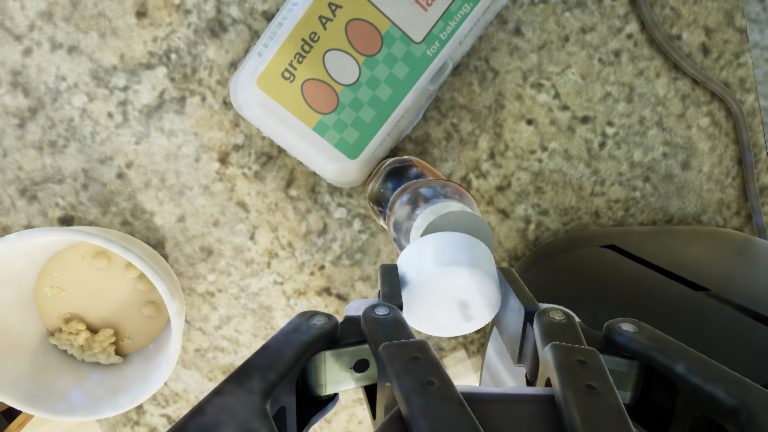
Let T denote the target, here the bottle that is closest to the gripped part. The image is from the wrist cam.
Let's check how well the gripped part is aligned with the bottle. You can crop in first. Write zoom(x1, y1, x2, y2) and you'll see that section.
zoom(360, 180, 540, 360)
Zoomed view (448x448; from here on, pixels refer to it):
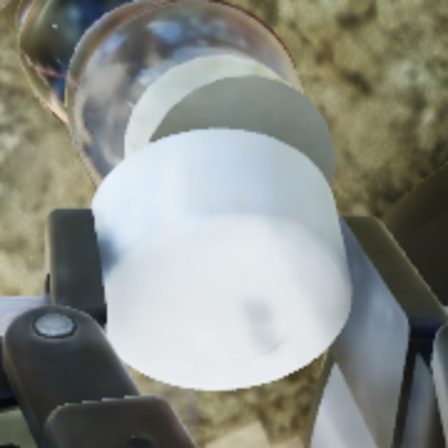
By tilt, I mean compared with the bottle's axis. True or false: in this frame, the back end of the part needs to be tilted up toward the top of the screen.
True
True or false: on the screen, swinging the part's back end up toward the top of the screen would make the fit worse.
False
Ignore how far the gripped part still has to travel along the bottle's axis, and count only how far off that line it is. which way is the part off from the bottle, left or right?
left
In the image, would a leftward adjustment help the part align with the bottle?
No
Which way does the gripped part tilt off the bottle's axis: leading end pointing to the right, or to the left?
Right
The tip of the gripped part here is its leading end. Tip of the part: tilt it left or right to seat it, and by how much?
Left by 8.0°
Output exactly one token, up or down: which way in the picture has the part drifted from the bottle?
down
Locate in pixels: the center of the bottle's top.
[239, 172]
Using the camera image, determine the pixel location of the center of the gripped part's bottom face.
[210, 225]
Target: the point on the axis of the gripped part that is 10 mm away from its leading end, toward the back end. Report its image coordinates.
[216, 267]
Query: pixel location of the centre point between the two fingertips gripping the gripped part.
[208, 261]
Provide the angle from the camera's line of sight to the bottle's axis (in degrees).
25.6
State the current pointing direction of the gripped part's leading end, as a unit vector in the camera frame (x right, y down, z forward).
[0.02, -0.57, 0.82]
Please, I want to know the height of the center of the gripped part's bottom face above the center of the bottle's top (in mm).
10.7
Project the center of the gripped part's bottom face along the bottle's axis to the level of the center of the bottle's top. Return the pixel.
[194, 202]
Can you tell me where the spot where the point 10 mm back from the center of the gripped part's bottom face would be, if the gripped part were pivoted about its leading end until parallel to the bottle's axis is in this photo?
[227, 248]
